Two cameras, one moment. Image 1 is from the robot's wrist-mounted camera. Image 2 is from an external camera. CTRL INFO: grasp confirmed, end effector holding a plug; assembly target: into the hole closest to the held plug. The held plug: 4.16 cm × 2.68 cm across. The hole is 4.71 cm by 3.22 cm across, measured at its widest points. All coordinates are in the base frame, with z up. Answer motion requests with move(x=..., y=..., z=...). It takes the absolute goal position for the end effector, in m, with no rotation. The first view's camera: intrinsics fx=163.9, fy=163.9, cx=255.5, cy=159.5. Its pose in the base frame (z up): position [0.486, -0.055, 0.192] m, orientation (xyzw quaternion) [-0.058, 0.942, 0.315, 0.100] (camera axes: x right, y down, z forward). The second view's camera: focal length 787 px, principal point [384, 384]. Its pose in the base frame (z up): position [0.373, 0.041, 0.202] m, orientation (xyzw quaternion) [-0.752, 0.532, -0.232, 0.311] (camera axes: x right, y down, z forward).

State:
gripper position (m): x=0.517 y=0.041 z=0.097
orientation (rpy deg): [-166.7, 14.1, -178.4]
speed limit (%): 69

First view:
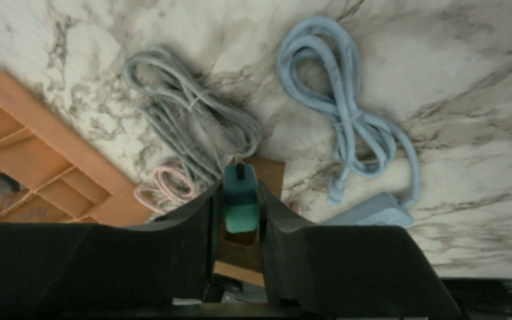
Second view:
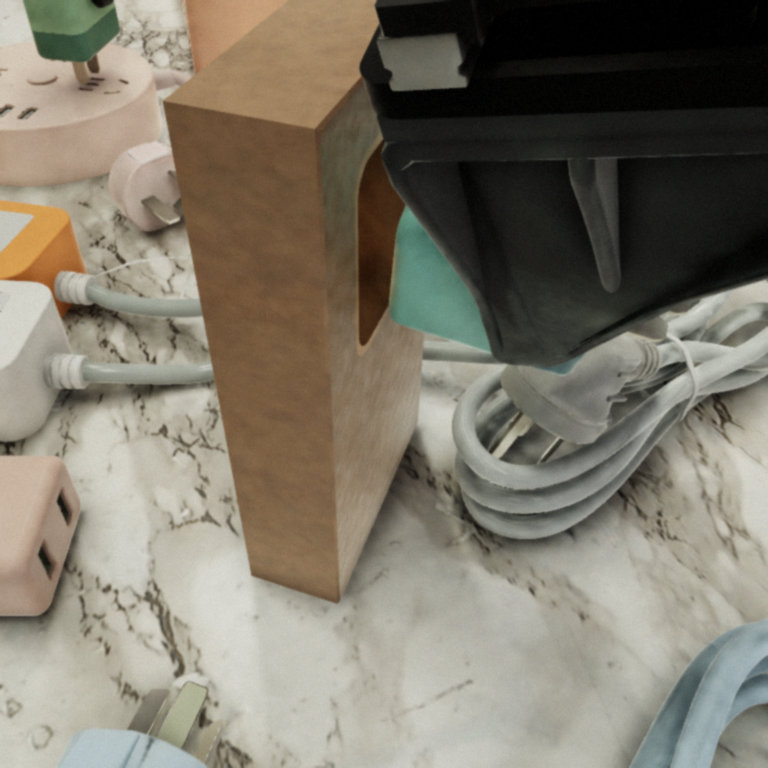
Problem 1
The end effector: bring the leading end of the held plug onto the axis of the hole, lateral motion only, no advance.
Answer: move(x=0.514, y=0.041, z=0.098)
